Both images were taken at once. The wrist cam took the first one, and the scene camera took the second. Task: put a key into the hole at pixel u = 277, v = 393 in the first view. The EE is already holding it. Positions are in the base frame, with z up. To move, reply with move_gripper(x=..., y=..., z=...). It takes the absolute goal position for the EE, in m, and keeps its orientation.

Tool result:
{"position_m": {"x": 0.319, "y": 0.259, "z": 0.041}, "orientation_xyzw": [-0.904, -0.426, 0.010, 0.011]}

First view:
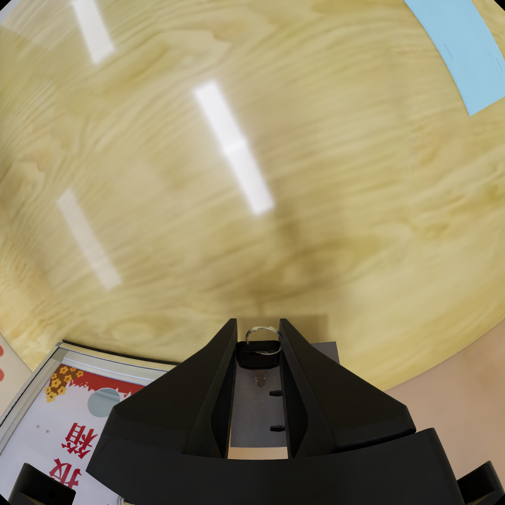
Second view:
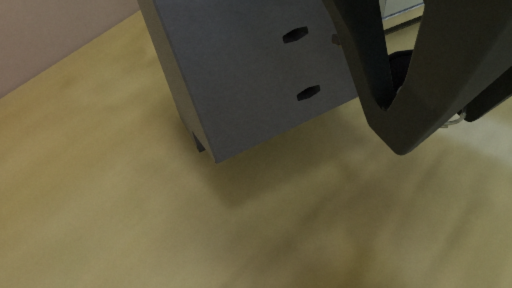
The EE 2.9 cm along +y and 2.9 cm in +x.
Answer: move_gripper(x=0.348, y=0.288, z=0.041)

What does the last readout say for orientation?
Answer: [-0.904, -0.426, 0.010, 0.011]
